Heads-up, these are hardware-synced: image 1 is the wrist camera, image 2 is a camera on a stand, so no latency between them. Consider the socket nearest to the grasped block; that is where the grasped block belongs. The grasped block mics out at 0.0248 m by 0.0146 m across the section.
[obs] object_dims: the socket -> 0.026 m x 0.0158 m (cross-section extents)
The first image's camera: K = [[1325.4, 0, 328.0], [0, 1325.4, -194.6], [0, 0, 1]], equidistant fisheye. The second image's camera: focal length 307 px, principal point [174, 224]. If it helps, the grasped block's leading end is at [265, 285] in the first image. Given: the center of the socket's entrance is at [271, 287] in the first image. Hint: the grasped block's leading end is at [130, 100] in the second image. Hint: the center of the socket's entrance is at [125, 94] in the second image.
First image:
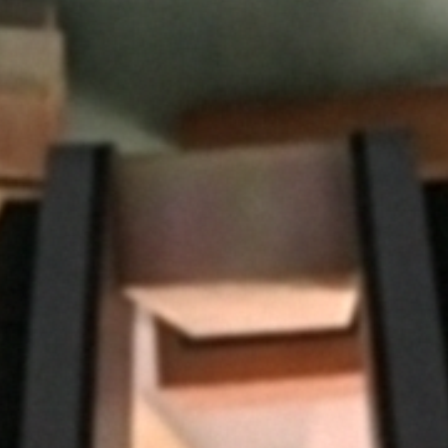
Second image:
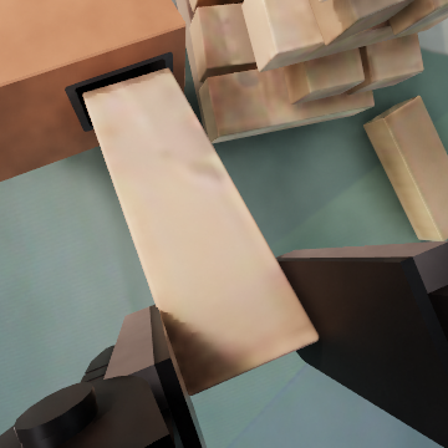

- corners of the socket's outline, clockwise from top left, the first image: [187, 246], [348, 232], [358, 327], [193, 341]
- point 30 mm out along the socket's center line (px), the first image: [253, 246]
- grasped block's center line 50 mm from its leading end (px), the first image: [247, 245]
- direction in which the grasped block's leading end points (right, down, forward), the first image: [0.00, 0.44, 0.90]
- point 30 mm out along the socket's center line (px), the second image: [164, 178]
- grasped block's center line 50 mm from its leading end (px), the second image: [197, 251]
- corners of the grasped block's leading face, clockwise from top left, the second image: [81, 91], [169, 65], [171, 107], [96, 131]
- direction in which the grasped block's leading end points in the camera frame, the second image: [-0.36, -0.84, 0.42]
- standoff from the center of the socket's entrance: 2.7 mm
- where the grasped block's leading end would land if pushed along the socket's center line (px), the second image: [127, 93]
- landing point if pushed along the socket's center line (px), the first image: [267, 288]
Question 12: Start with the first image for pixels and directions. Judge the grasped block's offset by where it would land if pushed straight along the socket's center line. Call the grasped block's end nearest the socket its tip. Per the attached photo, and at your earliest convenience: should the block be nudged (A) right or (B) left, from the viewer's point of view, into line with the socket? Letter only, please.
A
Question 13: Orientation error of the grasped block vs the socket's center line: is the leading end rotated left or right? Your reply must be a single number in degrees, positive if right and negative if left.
-3
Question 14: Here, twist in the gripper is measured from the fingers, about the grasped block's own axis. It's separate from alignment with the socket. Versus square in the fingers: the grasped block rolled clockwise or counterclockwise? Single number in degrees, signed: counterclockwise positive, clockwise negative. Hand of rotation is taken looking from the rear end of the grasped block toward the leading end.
1
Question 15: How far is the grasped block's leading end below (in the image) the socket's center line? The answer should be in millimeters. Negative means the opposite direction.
0.2
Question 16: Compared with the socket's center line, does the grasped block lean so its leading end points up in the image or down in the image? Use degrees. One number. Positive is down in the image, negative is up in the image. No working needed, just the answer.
-5
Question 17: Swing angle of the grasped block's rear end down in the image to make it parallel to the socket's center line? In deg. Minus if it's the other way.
-5
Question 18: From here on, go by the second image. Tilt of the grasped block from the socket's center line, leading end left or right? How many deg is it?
right, 1 degree
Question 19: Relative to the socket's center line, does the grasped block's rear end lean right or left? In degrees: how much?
left, 1 degree
